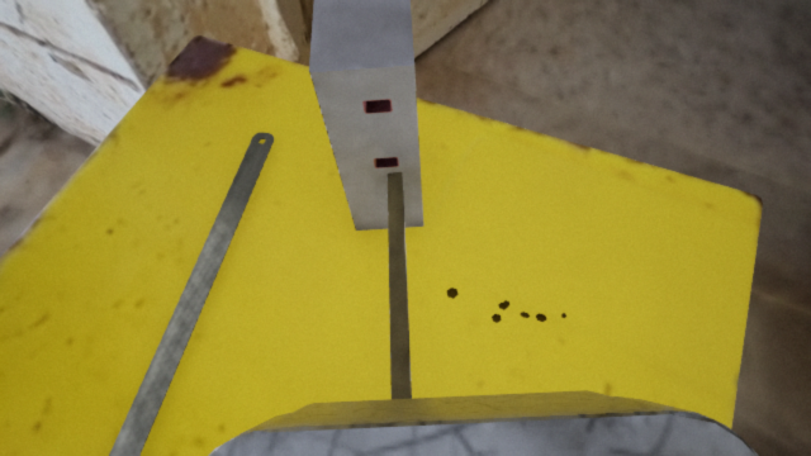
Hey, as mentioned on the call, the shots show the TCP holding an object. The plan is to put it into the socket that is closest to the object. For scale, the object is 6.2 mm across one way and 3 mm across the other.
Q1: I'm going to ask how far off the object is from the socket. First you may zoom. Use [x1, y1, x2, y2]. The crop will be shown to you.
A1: [330, 150, 460, 280]
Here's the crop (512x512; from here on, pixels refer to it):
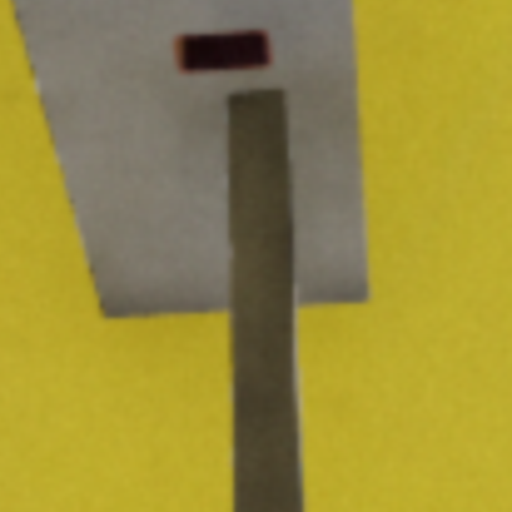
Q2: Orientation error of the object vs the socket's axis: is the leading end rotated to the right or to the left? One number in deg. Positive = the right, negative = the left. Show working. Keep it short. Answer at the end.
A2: Leading end at (257, 97)
30 mm back along its center line: (264, 339)
If it were straight, that would be at (267, 352)
The difference has a component of 2.5 px to the left
At about 10.42 px/mm, that's 2.5 / 10.42 = 0.2 mm
Its tail end leans asin(0.2 / 30) = 0° that way
Final answer: 0
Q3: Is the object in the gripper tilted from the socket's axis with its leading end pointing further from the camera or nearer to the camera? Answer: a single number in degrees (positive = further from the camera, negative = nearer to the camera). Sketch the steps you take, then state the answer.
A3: If it were straight, the object would be seen about 55° from end-on
It's seen about 50° from end-on
Its tail end leans 55 - 50 = 5° nearer to the camera, so its leading end points further from the camera
Final answer: 5
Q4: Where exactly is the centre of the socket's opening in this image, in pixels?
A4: (222, 51)
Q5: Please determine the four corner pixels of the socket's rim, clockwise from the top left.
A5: (175, 37), (265, 31), (269, 66), (181, 72)
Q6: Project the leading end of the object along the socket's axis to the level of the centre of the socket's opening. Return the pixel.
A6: (255, 50)
